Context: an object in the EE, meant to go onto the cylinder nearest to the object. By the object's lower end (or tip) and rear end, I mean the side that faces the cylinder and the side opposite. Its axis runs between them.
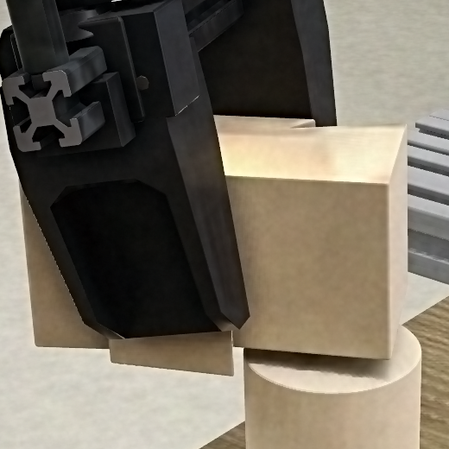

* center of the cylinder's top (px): (332, 348)
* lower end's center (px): (217, 319)
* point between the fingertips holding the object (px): (231, 269)
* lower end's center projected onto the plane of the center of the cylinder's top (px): (218, 329)

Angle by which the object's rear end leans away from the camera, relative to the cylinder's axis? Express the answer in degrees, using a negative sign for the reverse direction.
4

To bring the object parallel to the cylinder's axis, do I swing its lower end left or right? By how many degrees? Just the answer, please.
left, 1°

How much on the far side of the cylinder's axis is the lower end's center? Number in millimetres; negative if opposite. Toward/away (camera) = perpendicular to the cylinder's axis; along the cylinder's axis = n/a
7.7

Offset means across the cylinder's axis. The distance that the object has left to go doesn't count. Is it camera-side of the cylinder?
No.
